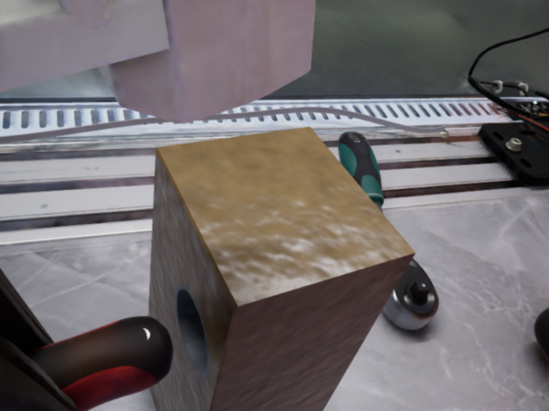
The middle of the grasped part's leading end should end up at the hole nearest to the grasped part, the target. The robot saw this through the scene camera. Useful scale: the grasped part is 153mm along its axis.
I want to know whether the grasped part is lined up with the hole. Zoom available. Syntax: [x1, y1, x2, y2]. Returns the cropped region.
[10, 171, 250, 411]
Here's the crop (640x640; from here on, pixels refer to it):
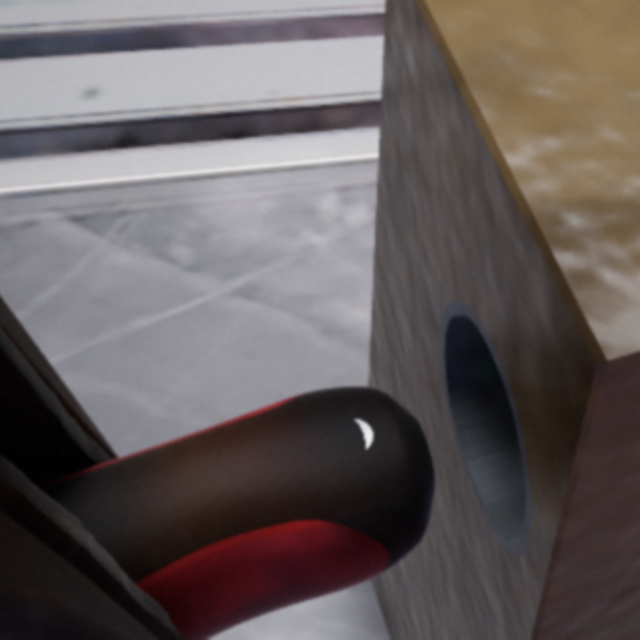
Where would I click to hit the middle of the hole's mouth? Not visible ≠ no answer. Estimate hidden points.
x=483, y=425
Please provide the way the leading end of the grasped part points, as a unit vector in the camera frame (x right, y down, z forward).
[0.89, -0.26, 0.38]
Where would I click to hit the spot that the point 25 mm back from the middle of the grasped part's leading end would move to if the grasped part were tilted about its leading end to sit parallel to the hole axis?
x=176, y=530
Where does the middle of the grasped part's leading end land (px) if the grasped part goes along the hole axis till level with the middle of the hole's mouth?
x=461, y=440
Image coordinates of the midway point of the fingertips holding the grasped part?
x=87, y=608
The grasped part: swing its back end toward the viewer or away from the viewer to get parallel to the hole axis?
Toward
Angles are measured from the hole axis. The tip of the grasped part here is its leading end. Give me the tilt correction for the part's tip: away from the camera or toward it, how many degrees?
Away from the camera, 4.9°
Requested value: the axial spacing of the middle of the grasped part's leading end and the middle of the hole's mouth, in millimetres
4.0 mm
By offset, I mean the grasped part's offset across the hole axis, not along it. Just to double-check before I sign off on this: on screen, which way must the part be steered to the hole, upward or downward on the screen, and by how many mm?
Upward, 0.8 mm
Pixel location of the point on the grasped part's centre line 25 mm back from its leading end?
x=180, y=543
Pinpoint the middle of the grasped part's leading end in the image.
x=425, y=451
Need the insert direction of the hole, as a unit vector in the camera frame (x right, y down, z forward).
[0.87, -0.18, 0.45]
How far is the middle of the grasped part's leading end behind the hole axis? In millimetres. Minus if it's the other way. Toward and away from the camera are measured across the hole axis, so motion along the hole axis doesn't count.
+10.3
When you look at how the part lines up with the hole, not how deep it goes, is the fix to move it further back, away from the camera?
No
